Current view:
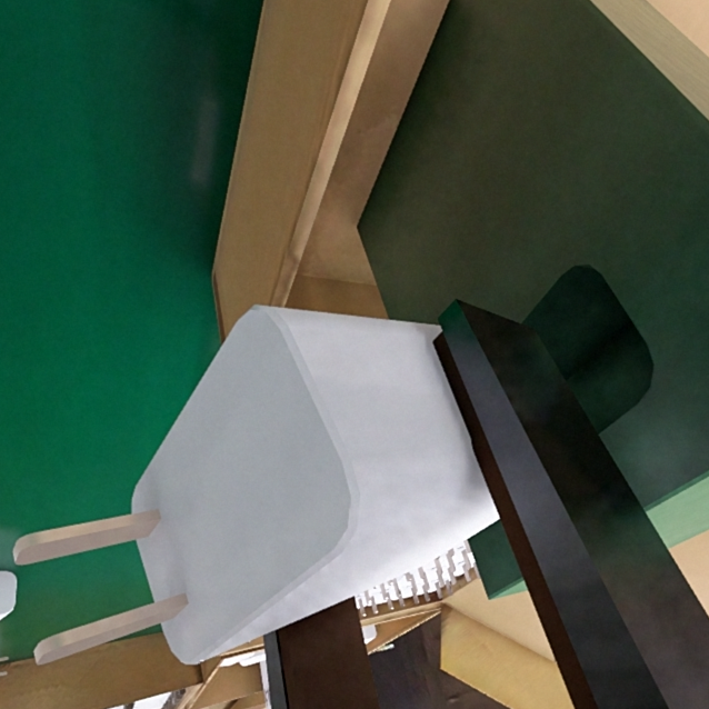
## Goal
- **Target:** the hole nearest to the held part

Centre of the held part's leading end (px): (455, 459)
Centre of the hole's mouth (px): (531, 398)
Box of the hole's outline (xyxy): [448, 247, 669, 518]
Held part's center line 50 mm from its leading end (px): (207, 510)
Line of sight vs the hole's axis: 47°
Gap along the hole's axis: 16 mm
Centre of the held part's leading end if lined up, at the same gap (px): (469, 398)
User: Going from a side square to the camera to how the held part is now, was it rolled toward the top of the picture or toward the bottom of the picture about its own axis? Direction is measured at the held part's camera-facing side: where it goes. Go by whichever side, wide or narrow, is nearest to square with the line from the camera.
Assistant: Up
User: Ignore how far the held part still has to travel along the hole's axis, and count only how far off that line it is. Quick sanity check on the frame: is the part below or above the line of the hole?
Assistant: Below
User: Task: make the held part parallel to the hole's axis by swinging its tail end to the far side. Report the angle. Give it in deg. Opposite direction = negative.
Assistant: 18
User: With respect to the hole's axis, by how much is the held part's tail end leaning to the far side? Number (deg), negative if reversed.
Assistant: -18
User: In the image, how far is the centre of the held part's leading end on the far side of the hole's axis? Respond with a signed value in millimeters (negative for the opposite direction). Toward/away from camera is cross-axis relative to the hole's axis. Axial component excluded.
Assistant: 5
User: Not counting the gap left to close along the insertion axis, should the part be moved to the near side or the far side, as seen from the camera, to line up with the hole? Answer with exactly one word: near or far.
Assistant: near
